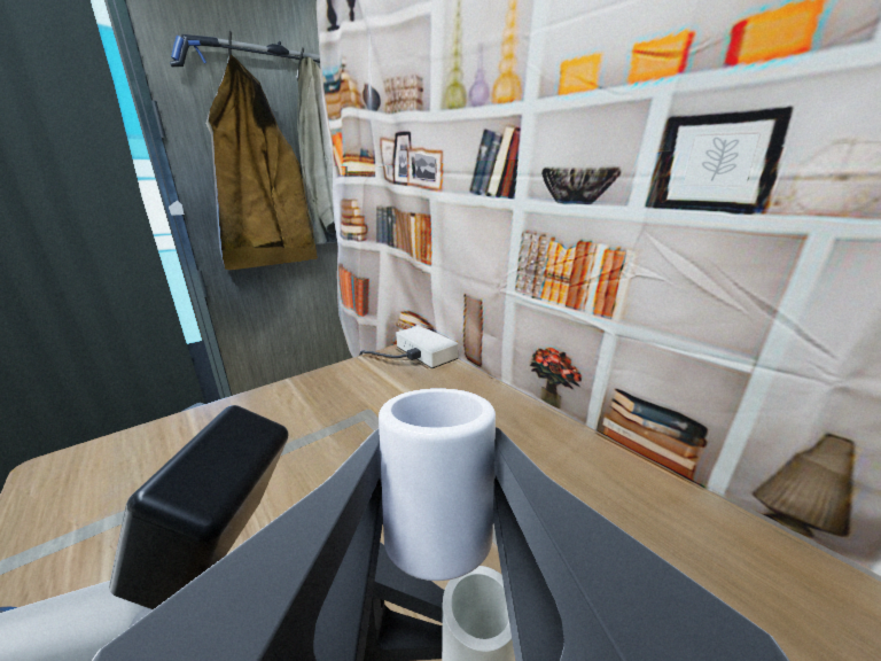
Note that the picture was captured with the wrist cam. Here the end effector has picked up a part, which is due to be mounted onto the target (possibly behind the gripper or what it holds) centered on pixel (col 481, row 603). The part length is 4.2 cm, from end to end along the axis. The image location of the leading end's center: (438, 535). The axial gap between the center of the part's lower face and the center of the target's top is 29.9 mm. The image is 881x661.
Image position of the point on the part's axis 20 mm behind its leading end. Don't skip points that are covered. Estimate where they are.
(437, 477)
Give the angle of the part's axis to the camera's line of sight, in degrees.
49.4
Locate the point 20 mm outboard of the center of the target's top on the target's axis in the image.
(483, 563)
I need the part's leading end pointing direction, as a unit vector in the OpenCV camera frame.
[0.01, 0.98, 0.18]
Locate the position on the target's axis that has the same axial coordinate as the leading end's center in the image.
(485, 542)
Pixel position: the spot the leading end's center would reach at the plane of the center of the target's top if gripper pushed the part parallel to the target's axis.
(438, 596)
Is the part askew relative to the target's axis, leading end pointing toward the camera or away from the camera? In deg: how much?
12.0° toward
